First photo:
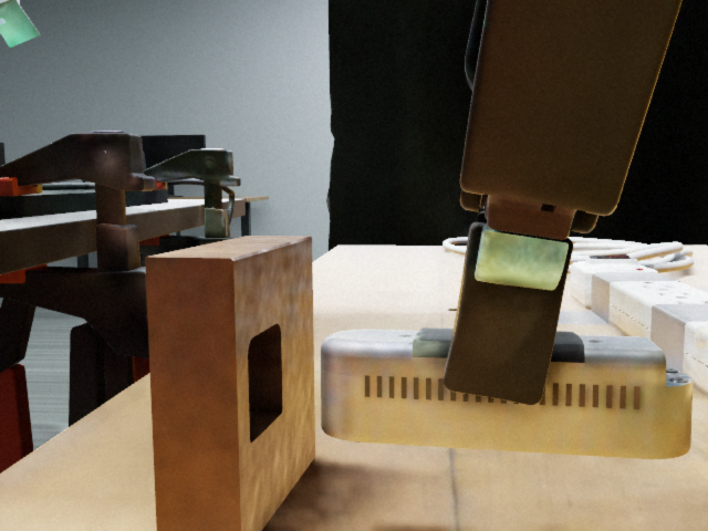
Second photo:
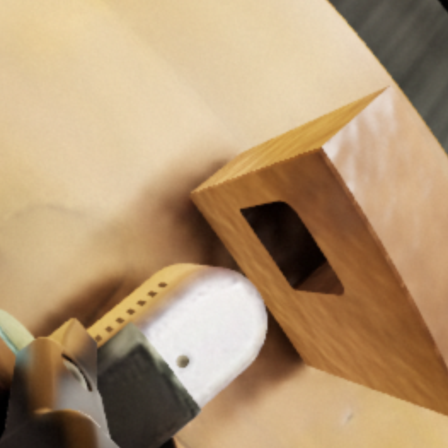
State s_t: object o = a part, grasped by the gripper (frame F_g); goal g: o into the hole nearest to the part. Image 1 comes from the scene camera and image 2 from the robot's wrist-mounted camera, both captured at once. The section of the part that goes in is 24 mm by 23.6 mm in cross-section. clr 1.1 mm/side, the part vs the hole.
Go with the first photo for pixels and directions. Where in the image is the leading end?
(322, 381)
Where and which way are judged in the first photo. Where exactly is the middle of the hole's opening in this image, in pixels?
(266, 379)
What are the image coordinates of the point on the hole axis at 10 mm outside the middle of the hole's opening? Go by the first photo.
(303, 381)
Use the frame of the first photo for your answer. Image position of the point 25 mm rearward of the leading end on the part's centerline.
(420, 385)
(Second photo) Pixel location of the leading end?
(237, 284)
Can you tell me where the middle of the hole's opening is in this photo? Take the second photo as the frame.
(291, 249)
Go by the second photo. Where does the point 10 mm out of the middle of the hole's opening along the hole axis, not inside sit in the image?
(260, 277)
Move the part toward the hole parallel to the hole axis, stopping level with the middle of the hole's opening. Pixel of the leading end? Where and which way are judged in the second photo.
(287, 241)
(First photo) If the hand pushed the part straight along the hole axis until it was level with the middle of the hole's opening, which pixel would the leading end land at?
(263, 378)
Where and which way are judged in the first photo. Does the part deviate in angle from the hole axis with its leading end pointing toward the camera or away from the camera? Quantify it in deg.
1° toward
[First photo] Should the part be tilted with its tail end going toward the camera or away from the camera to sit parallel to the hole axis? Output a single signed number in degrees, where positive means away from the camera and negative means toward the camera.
-1
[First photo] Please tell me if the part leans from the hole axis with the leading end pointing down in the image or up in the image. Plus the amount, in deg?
1° down
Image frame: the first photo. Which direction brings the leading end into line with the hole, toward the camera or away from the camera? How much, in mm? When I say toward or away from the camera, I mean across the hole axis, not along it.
2.6 mm away
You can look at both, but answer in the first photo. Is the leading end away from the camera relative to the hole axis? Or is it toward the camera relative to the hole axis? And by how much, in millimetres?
2.6 mm toward
